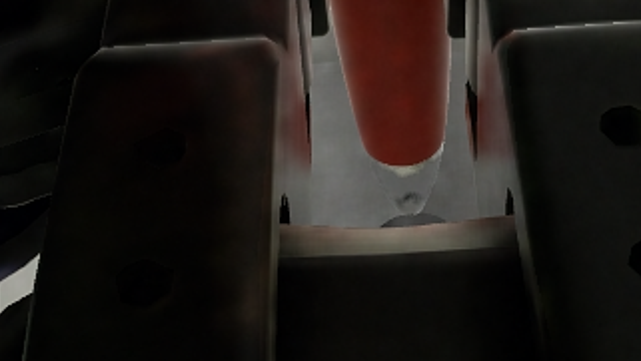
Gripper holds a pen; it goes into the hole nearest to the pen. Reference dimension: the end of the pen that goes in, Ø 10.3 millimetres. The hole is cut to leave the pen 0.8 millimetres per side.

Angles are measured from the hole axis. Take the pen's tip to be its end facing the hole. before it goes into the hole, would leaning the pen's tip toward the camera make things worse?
no
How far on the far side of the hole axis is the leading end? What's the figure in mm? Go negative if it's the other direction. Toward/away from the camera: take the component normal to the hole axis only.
0.4
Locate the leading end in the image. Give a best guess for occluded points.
(410, 207)
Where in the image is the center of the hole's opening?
(414, 247)
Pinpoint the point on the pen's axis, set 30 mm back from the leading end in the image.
(394, 48)
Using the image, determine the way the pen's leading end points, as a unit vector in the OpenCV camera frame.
[0.07, 0.72, 0.69]
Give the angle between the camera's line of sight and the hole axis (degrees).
40°
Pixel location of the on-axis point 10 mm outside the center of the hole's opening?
(408, 196)
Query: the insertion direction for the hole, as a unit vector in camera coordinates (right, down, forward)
[0.10, 0.77, 0.63]
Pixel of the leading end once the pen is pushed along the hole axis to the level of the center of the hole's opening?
(414, 245)
